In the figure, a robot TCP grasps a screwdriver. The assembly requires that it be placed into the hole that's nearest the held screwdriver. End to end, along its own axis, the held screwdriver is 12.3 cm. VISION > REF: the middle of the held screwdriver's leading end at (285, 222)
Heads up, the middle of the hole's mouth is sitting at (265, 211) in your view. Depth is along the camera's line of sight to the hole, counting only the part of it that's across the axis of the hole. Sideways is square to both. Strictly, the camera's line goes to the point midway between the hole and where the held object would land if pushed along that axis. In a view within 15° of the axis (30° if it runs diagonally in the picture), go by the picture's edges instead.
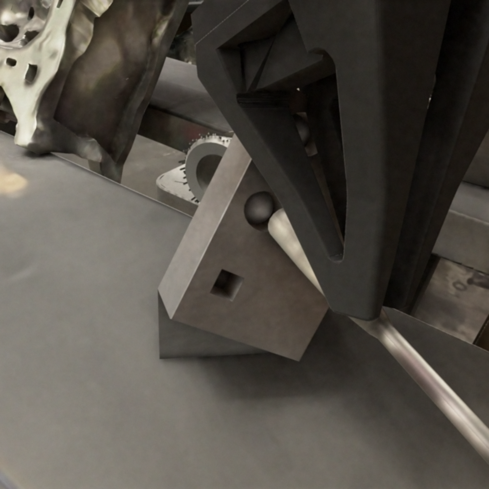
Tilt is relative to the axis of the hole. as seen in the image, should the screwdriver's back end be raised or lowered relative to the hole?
it should be raised.
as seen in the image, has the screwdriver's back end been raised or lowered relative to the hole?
it's been lowered.
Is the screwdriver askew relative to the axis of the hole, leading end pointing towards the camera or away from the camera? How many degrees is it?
Towards, 20°
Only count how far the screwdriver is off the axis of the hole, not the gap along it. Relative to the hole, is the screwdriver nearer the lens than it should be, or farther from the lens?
Farther
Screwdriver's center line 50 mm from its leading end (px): (386, 333)
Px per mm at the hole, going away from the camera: 2.7
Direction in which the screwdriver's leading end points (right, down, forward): [-0.45, -0.60, 0.66]
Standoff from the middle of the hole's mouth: 0.4 cm
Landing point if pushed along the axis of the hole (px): (280, 219)
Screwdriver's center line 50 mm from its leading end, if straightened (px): (377, 275)
